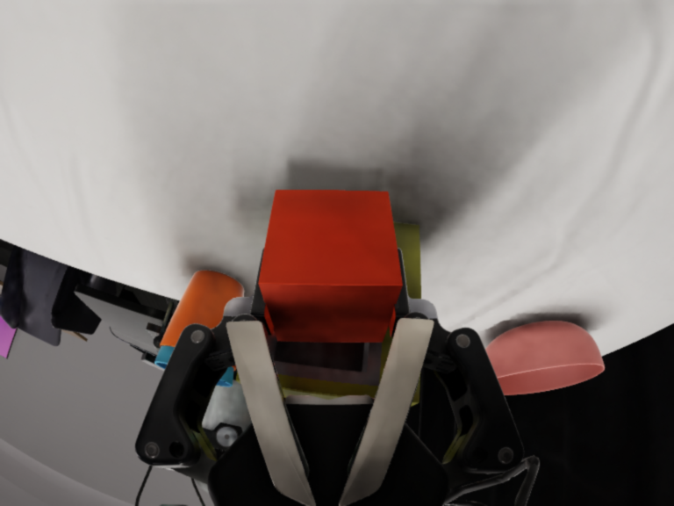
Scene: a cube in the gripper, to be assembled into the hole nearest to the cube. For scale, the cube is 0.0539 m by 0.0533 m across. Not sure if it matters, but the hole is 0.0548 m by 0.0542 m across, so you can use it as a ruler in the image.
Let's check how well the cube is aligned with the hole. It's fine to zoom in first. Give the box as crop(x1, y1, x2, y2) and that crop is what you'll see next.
crop(220, 210, 440, 430)
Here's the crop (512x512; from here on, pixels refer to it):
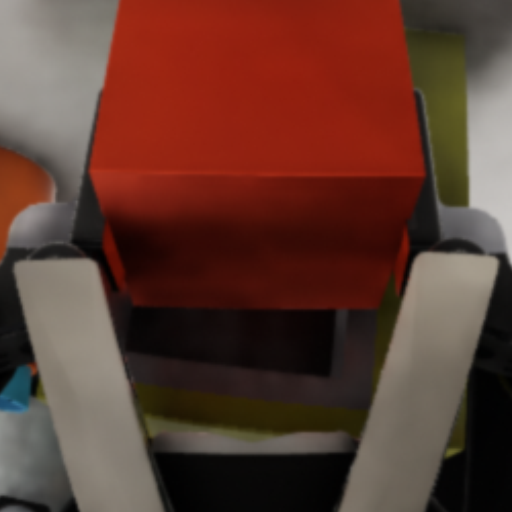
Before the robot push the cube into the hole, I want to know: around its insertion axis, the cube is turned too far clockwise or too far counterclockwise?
Too far counterclockwise
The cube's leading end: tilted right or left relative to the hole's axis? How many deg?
0°
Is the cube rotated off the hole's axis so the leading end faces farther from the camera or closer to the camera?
closer
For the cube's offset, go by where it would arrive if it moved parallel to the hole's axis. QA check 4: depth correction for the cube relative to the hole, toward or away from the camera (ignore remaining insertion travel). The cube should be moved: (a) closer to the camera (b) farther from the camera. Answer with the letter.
a
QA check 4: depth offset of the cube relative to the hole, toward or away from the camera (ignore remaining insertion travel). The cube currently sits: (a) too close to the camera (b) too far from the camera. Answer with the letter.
b
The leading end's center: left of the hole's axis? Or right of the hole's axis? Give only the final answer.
right
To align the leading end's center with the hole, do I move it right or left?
left
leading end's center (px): [257, 204]
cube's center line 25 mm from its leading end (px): [257, 143]
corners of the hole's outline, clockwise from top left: [141, 138], [358, 163], [342, 378], [96, 346]
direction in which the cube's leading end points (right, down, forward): [-0.02, 0.62, 0.78]
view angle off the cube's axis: 31°
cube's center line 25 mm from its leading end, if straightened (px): [258, 154]
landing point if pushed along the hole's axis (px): [257, 210]
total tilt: 6°
